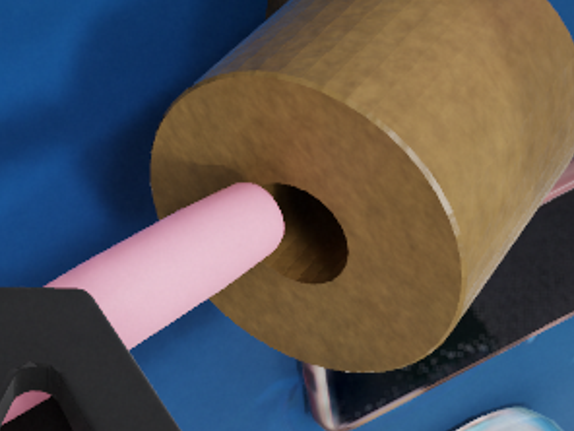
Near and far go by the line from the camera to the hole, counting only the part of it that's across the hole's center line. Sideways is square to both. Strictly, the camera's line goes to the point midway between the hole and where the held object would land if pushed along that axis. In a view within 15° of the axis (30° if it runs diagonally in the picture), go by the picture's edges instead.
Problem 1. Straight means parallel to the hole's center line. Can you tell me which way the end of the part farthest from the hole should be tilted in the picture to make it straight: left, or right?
Right

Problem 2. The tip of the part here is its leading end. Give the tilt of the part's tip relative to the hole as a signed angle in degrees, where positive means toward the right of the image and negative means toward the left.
+13°

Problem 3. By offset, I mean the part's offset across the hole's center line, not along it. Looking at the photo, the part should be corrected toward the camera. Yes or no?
No

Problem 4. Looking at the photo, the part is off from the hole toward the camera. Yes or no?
Yes

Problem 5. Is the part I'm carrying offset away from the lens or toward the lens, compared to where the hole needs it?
It's offset toward the lens.

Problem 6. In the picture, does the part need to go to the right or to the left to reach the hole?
It needs to go to the right.
